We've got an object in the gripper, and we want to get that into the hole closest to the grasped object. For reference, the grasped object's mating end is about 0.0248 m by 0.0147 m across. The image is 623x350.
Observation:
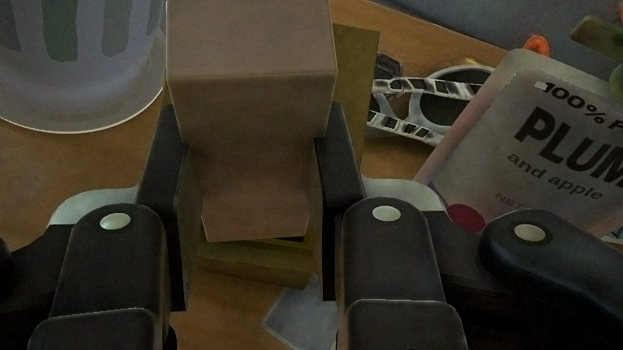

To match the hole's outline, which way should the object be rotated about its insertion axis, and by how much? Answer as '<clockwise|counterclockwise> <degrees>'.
clockwise 12
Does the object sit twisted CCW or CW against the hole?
It sits twisted 12° CCW.
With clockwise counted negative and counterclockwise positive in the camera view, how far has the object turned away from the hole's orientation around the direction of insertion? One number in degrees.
+12°
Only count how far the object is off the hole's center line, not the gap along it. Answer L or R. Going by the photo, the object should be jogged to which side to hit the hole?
R
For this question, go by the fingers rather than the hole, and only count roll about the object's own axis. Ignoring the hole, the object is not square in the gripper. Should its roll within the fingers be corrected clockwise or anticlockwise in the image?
Clockwise
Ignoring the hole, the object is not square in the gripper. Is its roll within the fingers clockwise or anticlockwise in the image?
Anticlockwise
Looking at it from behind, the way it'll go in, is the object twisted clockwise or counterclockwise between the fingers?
counterclockwise
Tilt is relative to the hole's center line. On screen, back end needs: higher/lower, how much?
Lower, 21°
